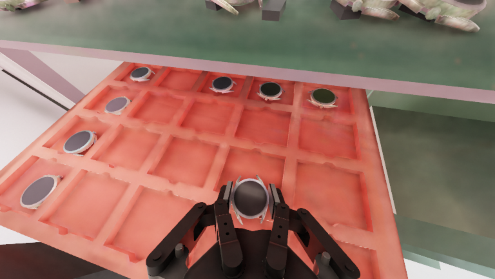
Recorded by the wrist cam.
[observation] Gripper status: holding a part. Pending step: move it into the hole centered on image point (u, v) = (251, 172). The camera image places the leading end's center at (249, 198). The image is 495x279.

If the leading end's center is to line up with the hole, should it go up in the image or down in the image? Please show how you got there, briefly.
Leading end at (249, 198), hole at (251, 172)
Gap along the axis ≈ 5.2 mm
Pushed straight in, it lands at (250, 198)
Its miss has a component of 26.0 px down in the image
Scale that way ≈ 0.74 px/mm
Offset = 26.0 / 0.74 = 35.1 mm
So: Up

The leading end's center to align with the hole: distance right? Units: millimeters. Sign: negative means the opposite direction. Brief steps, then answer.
Leading end at (249, 198), hole at (251, 172)
Gap along the axis ≈ 5.2 mm
Pushed straight in, it lands at (250, 198)
Its miss has a component of 1.7 px left
Scale that way ≈ 0.73 px/mm
Offset = 1.7 / 0.73 = 2.3 mm
So: 2.3

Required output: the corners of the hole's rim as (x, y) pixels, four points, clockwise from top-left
(229, 142), (286, 154), (279, 212), (211, 193)

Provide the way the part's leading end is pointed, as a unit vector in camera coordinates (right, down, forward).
[-0.05, 0.45, 0.89]
